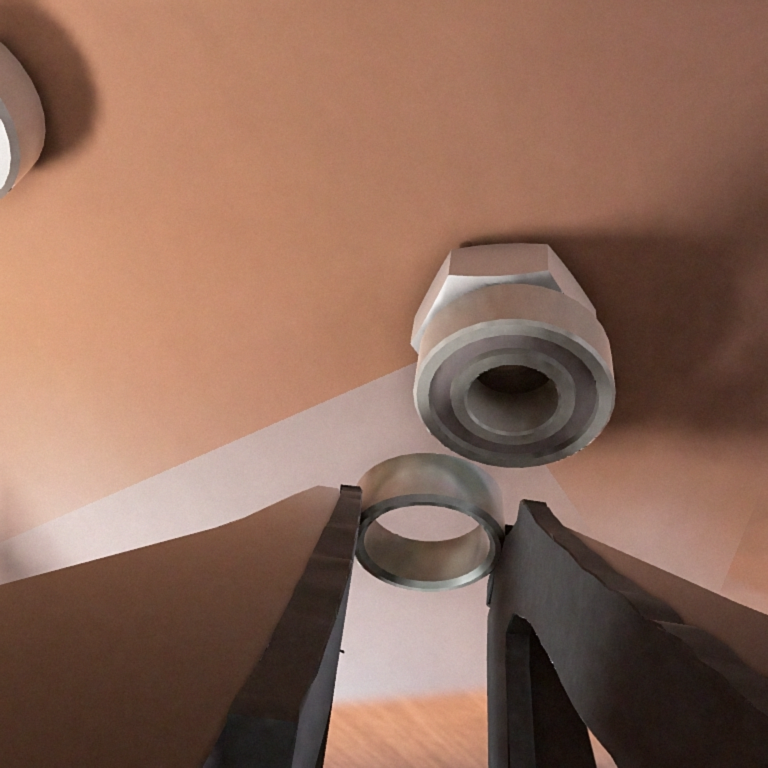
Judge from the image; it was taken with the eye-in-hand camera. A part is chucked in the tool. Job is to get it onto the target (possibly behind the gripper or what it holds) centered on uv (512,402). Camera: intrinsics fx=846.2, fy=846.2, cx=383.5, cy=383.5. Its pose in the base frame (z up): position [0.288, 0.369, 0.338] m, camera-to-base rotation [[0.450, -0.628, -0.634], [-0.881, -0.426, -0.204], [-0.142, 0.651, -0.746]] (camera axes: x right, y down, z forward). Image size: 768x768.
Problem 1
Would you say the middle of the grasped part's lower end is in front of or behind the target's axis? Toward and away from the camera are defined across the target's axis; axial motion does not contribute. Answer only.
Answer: Behind
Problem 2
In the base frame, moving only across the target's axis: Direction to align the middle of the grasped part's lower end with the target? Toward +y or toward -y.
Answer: -y
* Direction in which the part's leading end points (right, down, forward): [0.07, -0.67, 0.74]
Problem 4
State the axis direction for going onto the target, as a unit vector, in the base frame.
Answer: [0.00, 0.00, -1.00]
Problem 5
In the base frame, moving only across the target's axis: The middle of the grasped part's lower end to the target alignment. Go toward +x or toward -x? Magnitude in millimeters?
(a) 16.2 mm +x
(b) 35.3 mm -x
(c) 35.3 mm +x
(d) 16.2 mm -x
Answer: a
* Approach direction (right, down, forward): [0.14, -0.65, 0.75]
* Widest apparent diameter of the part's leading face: 150 px
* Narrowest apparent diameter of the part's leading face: 97 px
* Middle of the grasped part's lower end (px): (428, 500)
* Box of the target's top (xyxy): [413, 321, 615, 471]
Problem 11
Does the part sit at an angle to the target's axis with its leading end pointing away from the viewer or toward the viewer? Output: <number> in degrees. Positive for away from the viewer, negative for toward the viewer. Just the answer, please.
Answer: -1
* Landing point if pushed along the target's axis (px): (430, 481)
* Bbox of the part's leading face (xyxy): [353, 448, 503, 546]
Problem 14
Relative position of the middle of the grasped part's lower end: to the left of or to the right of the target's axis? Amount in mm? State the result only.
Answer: 8.3 mm left
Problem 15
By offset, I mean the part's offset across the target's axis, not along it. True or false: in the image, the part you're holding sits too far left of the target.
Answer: True
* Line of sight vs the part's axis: 50°
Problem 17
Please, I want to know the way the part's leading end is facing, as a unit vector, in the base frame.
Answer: [-0.01, 0.08, -1.00]
